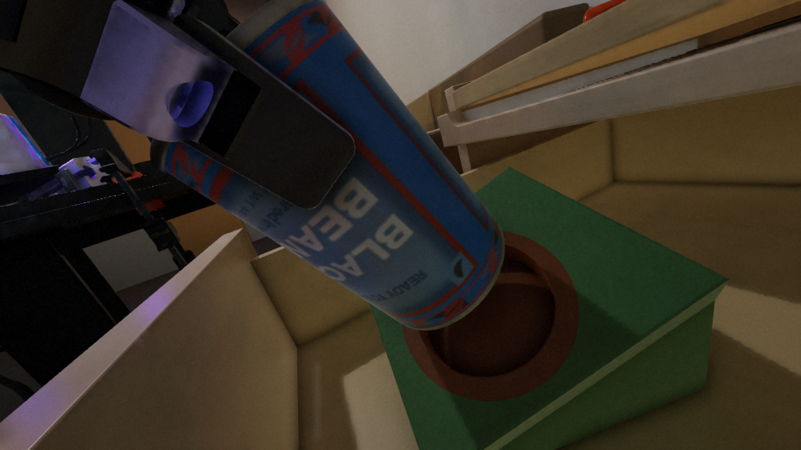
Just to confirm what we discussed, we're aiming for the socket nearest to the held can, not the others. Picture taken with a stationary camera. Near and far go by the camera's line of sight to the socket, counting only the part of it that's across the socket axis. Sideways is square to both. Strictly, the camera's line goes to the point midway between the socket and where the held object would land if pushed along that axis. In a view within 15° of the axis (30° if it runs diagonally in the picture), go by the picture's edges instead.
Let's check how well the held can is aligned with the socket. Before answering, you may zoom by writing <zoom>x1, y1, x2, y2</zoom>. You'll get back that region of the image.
<zoom>230, 50, 630, 450</zoom>
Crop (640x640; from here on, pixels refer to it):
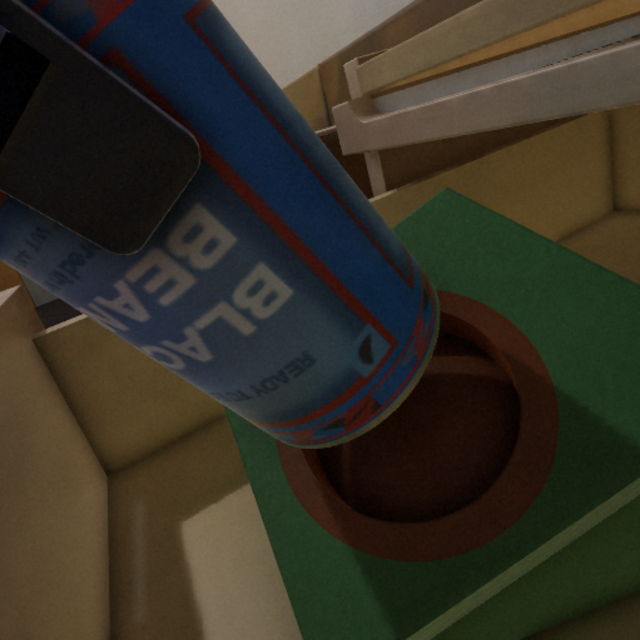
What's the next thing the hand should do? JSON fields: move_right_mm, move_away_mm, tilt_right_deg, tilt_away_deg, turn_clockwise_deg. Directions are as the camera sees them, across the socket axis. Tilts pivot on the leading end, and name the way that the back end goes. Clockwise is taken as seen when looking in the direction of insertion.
{"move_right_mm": 3.9, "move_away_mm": -16.7, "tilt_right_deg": 7, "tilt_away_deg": -11, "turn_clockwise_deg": 0}
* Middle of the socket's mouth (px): [393, 398]
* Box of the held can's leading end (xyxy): [255, 257, 440, 449]
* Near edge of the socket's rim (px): [474, 501]
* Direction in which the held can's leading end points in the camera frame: [0.65, 0.60, 0.46]
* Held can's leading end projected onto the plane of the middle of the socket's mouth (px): [359, 371]
